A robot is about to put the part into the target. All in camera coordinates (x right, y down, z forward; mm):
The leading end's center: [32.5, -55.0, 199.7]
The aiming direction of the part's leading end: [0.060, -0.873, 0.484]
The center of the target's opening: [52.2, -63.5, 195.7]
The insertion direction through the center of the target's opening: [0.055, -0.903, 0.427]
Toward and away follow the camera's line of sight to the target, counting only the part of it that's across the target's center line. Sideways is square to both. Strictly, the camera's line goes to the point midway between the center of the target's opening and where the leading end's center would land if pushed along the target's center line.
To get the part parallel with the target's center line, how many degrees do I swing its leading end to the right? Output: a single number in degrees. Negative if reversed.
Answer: 1
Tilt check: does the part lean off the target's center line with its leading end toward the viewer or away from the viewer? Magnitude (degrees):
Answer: 4° away
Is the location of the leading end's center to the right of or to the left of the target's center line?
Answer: left
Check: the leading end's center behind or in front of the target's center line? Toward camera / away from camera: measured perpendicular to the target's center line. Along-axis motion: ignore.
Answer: behind
